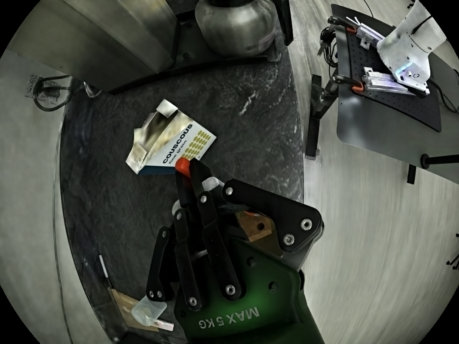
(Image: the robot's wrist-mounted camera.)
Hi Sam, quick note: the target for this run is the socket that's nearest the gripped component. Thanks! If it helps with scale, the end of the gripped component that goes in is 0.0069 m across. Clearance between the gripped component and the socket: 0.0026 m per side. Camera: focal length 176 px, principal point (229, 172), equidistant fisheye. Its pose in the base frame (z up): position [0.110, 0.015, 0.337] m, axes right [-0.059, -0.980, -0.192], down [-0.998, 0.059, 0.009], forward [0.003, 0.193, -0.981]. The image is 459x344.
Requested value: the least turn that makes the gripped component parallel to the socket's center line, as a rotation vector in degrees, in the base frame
[5, 6, -7]

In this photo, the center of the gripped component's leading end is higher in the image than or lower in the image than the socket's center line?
Higher

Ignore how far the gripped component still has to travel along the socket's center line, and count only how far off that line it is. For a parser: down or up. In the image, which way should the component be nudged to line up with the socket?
down

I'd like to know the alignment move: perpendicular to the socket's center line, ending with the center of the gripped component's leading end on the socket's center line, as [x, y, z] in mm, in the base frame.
[-4.8, 6.3, 1.9]

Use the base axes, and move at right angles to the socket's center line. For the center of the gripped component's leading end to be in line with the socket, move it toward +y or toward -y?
+y

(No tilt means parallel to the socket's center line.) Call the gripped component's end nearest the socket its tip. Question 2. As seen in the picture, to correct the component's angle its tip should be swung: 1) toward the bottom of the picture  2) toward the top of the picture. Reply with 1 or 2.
1

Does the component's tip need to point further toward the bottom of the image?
Yes

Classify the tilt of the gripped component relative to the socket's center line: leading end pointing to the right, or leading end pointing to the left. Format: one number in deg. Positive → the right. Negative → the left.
9

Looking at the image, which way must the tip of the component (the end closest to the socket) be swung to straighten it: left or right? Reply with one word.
left
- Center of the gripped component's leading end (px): (259, 215)
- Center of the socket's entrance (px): (260, 226)
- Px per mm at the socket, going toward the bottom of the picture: 0.6
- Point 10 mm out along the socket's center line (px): (258, 224)
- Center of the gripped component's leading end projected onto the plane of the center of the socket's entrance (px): (264, 223)
